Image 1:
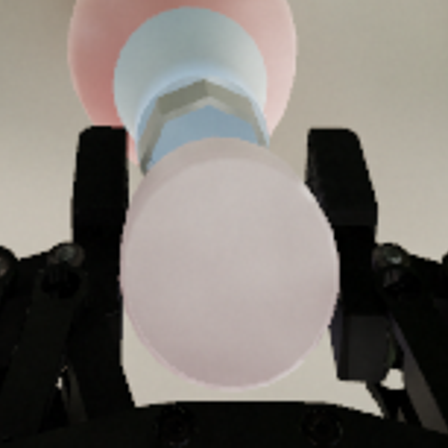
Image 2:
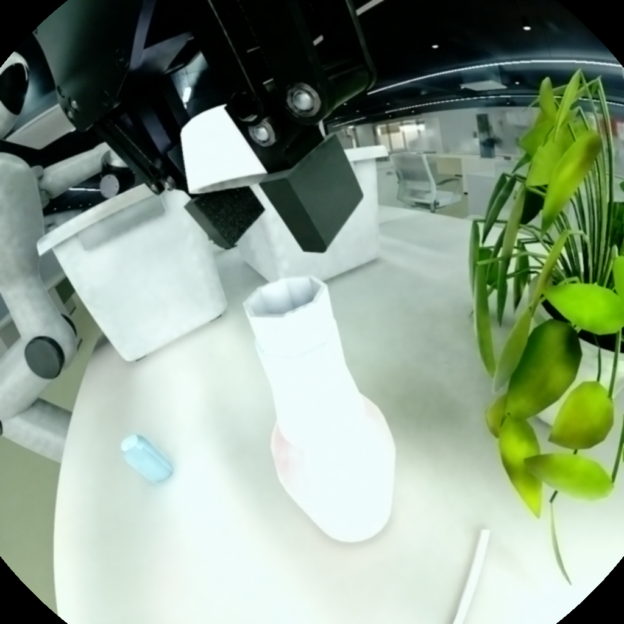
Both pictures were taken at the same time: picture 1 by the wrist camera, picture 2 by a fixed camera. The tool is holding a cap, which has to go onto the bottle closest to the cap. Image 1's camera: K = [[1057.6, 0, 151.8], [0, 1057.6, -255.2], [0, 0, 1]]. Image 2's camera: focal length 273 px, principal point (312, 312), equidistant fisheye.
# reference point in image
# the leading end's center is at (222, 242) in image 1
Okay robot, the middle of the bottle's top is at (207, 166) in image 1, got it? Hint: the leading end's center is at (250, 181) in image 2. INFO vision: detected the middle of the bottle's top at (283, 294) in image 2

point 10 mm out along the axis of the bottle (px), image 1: (211, 186)
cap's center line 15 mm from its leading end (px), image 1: (229, 269)
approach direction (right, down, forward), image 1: [-0.02, 0.06, 1.00]
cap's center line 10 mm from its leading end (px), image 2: (244, 142)
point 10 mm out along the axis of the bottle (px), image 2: (274, 261)
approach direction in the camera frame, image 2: [0.20, 0.83, 0.52]
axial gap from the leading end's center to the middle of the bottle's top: 32.3 mm
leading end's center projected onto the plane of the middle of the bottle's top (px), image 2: (282, 294)
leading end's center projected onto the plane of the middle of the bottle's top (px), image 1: (206, 169)

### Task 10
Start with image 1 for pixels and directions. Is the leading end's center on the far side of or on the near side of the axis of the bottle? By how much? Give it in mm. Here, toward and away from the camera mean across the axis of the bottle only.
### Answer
far side, 0.4 mm

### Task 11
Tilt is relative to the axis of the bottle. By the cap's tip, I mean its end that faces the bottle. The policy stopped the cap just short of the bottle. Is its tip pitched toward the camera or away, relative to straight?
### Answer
Its tip is pitched away from the camera.

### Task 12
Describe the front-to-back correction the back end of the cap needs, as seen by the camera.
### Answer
Leaning away from the camera

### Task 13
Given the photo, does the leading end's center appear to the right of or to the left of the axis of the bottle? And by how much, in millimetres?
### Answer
left, 0.3 mm

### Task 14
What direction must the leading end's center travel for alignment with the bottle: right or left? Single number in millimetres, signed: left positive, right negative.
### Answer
-0.3

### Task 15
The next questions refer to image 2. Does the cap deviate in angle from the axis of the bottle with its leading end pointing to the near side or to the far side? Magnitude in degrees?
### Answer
near side, 6 degrees

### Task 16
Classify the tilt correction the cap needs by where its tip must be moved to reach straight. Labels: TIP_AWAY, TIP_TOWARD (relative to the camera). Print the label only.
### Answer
TIP_AWAY
